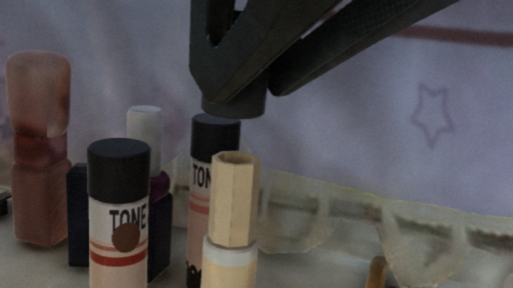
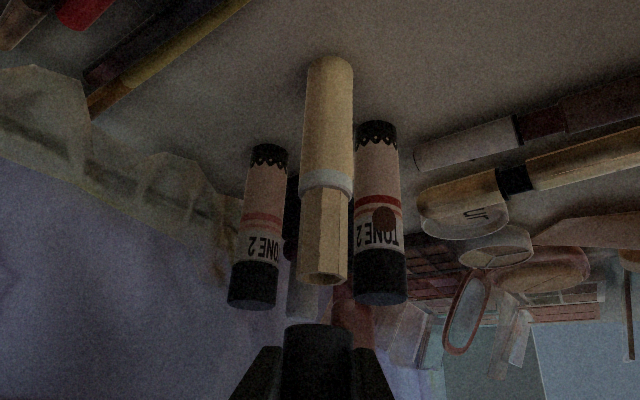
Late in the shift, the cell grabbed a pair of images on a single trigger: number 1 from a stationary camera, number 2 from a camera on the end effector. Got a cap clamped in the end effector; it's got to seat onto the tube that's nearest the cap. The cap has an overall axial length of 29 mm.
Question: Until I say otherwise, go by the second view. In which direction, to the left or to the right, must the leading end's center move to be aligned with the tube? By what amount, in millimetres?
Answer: Right, 0.1 mm
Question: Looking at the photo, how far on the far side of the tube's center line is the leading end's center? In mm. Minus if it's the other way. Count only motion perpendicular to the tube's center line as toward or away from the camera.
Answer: 3.6
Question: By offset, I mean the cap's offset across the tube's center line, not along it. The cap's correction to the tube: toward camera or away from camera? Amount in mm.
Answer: Toward camera, 3.6 mm.
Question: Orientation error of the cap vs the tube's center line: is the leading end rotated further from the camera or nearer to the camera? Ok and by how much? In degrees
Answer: Further, 1°
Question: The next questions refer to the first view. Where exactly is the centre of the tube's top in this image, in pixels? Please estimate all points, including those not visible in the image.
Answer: (236, 157)
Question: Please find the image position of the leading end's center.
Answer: (232, 111)
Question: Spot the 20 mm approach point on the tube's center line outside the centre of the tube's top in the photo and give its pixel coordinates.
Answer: (241, 90)
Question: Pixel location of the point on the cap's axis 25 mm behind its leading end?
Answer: (240, 23)
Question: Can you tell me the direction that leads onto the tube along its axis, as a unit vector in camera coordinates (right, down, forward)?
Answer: [-0.08, 0.95, 0.29]
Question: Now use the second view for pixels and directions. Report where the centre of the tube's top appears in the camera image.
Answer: (321, 279)
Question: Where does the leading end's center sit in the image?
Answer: (319, 330)
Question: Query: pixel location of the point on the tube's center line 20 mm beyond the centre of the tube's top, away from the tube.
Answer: (318, 356)
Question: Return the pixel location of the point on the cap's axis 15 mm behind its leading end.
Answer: (315, 392)
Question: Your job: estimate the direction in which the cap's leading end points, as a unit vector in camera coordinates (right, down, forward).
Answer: [0.06, -0.87, 0.48]
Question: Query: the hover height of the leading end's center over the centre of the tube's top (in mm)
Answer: 13.0 mm
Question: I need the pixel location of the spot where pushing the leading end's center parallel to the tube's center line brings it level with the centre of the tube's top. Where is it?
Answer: (321, 283)
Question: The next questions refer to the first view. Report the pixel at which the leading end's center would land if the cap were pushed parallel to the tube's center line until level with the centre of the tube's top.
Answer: (229, 154)
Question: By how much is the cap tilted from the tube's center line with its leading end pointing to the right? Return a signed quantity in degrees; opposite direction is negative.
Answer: -1
